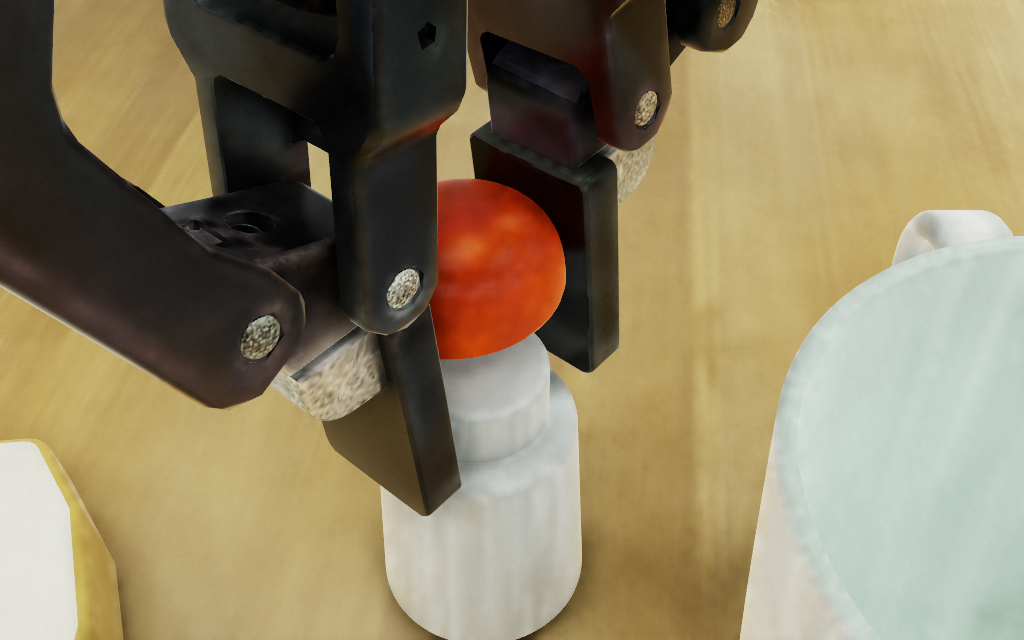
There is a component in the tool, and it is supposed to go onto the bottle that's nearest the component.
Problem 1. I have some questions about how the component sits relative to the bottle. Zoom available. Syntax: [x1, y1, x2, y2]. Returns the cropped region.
[280, 150, 610, 480]
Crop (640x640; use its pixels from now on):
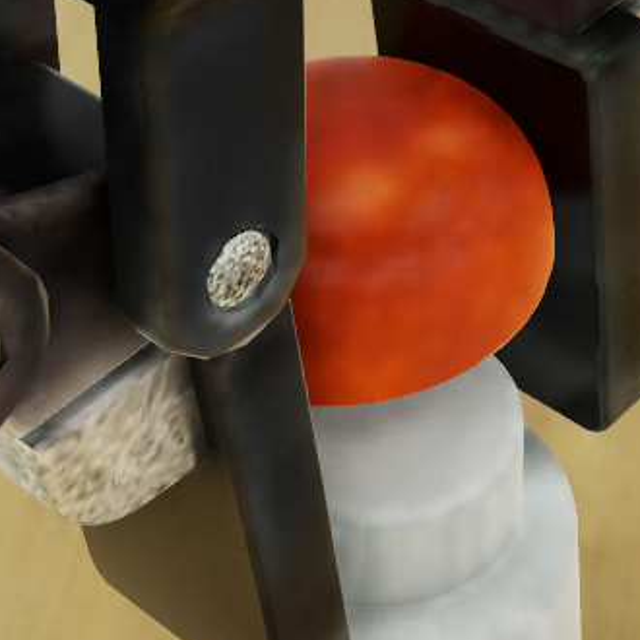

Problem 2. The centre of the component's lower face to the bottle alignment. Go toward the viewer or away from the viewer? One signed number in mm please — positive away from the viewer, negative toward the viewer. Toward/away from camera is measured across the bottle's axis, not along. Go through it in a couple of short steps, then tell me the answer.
Lower end at (348,262), bottle at (377,410)
Gap along the axis ≈ 11.8 mm
Pushed straight on, it lands at (355,377)
Its miss has a component of 33.8 px away from the viewer
Scale that way ≈ 9.45 px/mm
Offset = 33.8 / 9.45 = 3.6 mm
Answer: -3.6

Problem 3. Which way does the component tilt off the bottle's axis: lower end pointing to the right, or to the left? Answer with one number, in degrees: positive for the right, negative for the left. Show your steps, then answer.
Lower end at (348,262)
10 mm back along its center line: (333,155)
If it were straight, that would be at (342,154)
The difference has a component of 8.7 px to the left
At about 14.53 px/mm, that's 8.7 / 14.53 = 0.6 mm
Its rear end leans asin(0.6 / 10) = 3° that way, so its lower end points to the right
Answer: 3
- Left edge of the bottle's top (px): (227,418)
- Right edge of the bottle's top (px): (525,401)
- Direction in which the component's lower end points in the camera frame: [0.07, 0.72, 0.69]
